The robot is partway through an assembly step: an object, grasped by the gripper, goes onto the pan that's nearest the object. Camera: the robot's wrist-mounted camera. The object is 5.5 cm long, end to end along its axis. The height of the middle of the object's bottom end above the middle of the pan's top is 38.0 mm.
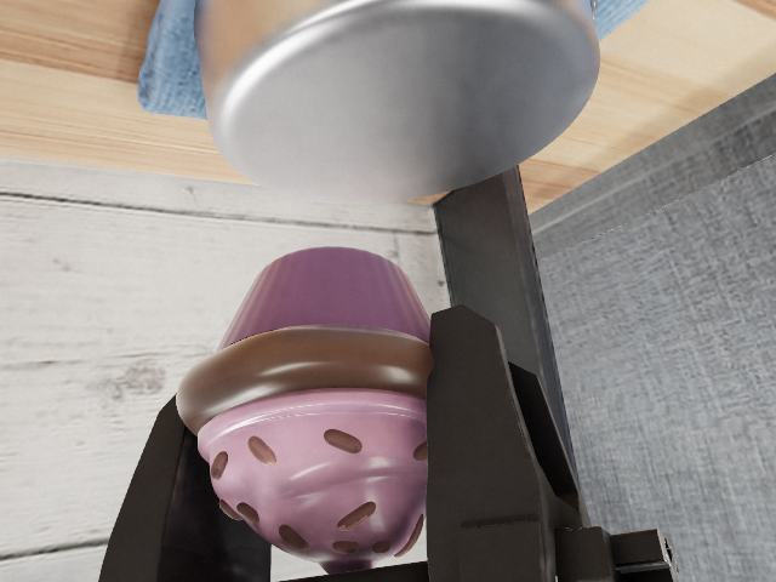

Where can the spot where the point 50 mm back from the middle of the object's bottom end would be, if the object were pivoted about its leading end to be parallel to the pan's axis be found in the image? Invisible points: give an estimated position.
(369, 551)
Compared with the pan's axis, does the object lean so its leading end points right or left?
Right
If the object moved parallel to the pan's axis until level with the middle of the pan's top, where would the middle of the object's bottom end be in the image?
(309, 114)
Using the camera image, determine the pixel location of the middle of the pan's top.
(409, 131)
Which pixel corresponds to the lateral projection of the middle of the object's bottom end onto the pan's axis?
(437, 286)
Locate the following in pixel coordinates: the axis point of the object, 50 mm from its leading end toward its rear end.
(330, 554)
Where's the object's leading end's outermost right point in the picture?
(410, 278)
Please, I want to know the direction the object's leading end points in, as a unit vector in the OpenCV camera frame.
[-0.03, -0.87, 0.49]
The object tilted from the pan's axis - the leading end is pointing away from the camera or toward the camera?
Away
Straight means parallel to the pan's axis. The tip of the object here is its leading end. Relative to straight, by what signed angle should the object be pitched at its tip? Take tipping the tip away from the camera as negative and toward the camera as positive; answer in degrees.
+14°
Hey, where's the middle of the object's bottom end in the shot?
(332, 284)
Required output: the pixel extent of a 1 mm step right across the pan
4.3
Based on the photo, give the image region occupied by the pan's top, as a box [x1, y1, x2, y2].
[222, 6, 592, 207]
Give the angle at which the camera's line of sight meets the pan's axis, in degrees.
61°
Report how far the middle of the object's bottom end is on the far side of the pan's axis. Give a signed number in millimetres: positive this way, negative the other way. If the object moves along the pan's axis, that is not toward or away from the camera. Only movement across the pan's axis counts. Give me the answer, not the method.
-14.1
